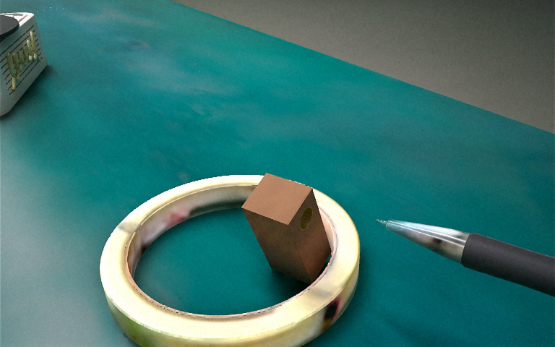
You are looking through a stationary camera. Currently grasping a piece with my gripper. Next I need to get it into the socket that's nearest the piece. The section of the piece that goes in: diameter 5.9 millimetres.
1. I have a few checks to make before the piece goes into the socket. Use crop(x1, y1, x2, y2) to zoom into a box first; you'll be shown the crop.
crop(260, 110, 470, 320)
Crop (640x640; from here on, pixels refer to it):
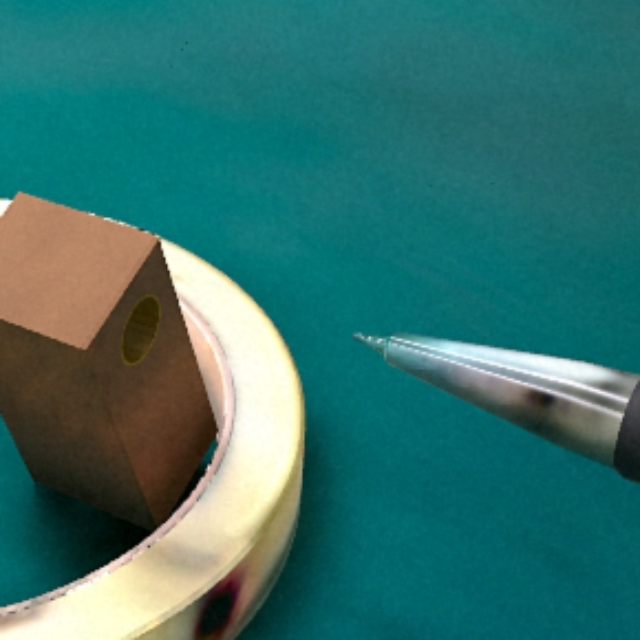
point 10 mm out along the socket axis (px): [223, 359]
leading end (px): [353, 335]
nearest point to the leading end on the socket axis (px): [350, 404]
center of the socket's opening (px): [140, 330]
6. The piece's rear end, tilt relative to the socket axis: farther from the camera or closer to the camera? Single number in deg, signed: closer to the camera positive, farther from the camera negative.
1
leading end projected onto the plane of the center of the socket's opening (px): [137, 263]
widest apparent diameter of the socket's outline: 69 px
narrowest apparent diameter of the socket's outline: 30 px
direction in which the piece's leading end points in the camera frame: [-0.82, -0.25, 0.51]
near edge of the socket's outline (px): [126, 325]
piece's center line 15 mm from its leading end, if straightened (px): [505, 385]
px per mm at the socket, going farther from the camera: 4.1
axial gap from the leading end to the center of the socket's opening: 2.43 cm
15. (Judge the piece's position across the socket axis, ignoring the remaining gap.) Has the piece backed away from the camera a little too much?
No
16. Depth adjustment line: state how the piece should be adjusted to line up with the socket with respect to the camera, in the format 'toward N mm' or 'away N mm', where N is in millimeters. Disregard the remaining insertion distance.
away 5.9 mm
